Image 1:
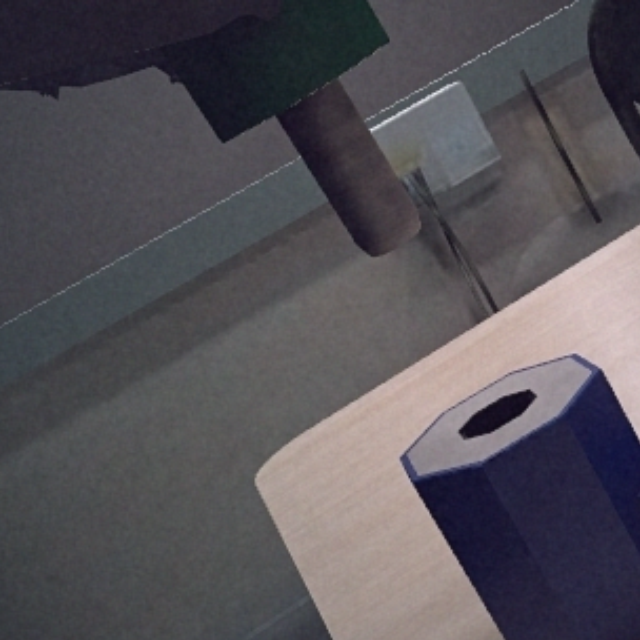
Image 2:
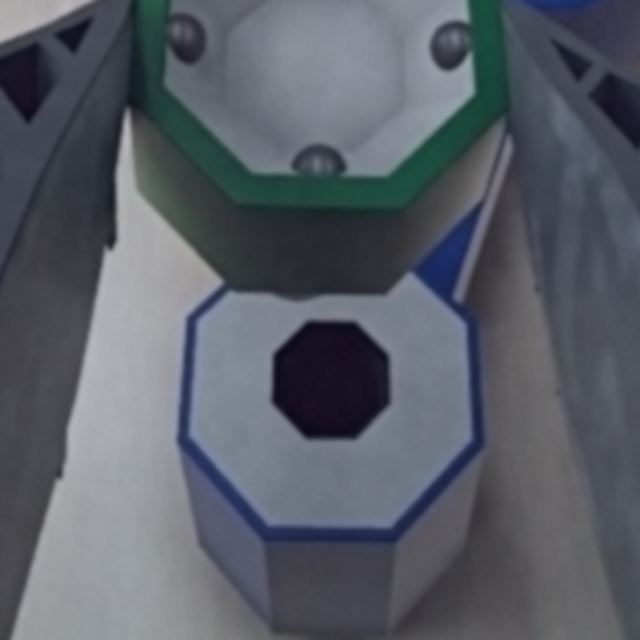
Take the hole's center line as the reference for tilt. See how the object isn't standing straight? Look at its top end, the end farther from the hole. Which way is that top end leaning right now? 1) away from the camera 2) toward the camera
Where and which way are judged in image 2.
2
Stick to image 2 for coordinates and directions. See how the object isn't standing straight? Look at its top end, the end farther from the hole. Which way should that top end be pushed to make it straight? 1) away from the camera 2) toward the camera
1
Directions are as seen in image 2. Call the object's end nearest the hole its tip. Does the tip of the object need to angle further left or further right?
Further right
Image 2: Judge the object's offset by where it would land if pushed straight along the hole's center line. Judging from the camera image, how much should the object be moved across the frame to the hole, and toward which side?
3.4 mm toward the right
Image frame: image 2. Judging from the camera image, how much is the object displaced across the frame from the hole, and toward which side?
3.4 mm toward the left
